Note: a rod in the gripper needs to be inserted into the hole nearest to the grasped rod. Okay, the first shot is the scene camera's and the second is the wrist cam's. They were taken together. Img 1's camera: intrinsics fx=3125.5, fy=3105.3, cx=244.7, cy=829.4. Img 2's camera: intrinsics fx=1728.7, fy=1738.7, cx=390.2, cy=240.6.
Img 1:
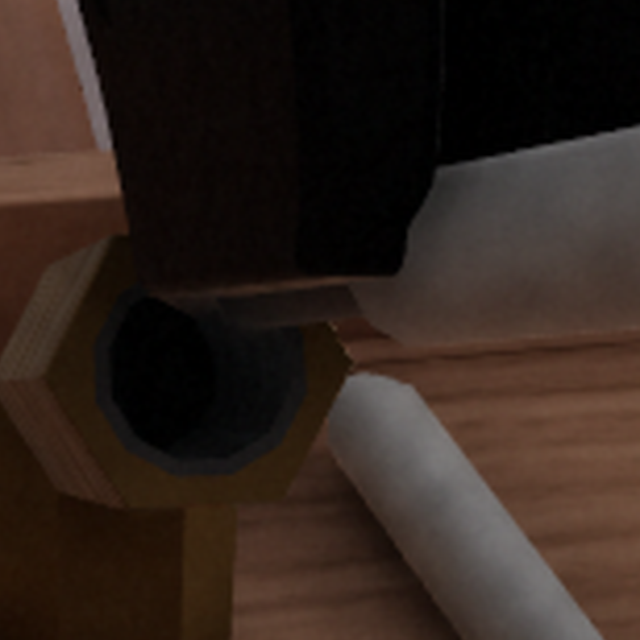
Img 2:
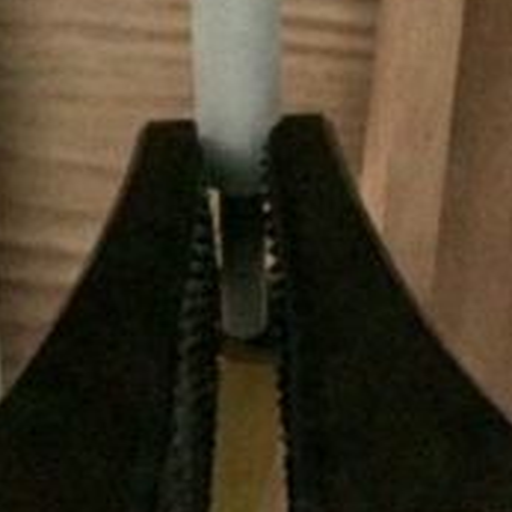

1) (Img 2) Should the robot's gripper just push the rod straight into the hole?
Not yet. Swing the rod's back end 12.1° to the right and 3.1° further from the camera, pivoting on its leading end. Move the rod 1.7 mm to the right and 4.9 mm further from the camera. Then slide it straight in.
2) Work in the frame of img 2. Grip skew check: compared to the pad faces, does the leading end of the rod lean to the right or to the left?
left
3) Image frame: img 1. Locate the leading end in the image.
[253, 285]
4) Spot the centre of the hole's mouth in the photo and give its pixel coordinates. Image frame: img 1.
[200, 369]
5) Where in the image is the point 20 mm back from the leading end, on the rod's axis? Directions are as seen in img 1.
[404, 263]
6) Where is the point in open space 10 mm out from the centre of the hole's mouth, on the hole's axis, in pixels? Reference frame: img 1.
[227, 367]
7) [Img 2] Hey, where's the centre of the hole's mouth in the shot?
[263, 314]
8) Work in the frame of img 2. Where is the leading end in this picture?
[244, 323]
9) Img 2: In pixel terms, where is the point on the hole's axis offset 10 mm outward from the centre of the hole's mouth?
[282, 250]
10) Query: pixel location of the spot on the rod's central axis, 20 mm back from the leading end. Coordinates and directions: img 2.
[241, 185]
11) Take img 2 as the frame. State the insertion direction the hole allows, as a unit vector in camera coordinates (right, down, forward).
[-0.26, 0.70, 0.66]
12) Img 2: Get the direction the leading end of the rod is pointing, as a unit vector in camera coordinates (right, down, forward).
[-0.04, 0.71, 0.70]
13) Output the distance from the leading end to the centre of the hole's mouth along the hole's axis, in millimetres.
2.8 mm
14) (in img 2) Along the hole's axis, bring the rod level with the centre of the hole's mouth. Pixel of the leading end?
[239, 341]
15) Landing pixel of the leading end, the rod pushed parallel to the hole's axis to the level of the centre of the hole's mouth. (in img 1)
[245, 287]
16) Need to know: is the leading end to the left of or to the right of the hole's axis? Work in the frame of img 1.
right
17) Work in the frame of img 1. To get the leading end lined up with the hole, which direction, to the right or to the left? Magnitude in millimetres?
left, 2.5 mm
